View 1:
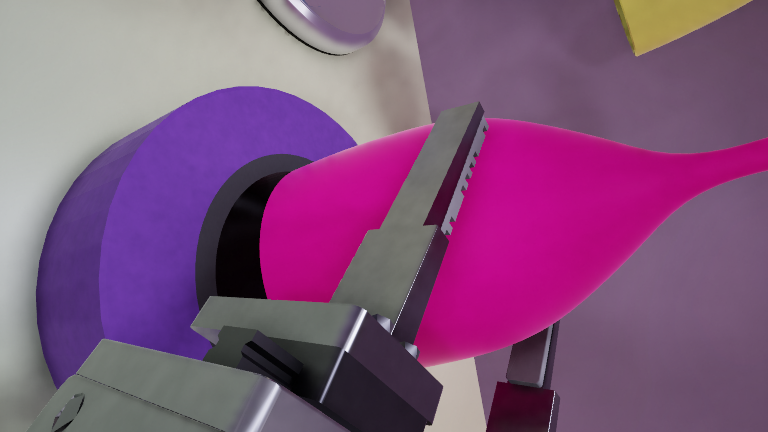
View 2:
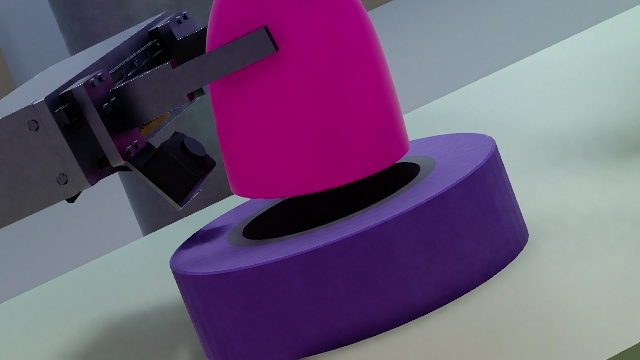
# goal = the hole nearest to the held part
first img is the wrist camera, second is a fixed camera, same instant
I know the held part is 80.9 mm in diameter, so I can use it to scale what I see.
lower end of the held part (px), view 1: (337, 267)
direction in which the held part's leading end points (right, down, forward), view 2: [0.24, 0.94, 0.25]
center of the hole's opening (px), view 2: (331, 200)
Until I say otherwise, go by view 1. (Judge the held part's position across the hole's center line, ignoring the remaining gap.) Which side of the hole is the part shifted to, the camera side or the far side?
The far side, 1 mm.
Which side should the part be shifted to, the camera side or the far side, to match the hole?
The camera side, 1 mm.
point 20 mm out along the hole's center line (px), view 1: (345, 268)
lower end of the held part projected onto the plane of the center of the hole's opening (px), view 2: (332, 199)
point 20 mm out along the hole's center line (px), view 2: (315, 158)
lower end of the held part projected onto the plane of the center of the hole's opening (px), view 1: (308, 272)
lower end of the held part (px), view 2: (320, 167)
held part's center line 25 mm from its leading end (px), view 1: (393, 253)
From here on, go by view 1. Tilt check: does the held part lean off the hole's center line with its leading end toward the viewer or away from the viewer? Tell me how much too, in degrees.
4.8° toward
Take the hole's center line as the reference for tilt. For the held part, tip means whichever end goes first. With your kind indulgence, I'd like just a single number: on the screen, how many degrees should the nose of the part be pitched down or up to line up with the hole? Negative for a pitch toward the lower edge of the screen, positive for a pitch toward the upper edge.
+5.5°
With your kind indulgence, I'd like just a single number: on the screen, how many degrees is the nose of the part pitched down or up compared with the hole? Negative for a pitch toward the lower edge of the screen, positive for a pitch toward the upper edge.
-5.5°
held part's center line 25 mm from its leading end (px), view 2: (306, 113)
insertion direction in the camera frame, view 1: [-0.81, 0.17, 0.56]
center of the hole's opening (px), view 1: (307, 273)
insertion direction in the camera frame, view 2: [0.35, 0.91, 0.20]
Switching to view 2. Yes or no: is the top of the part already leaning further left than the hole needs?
no
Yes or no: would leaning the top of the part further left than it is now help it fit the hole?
yes
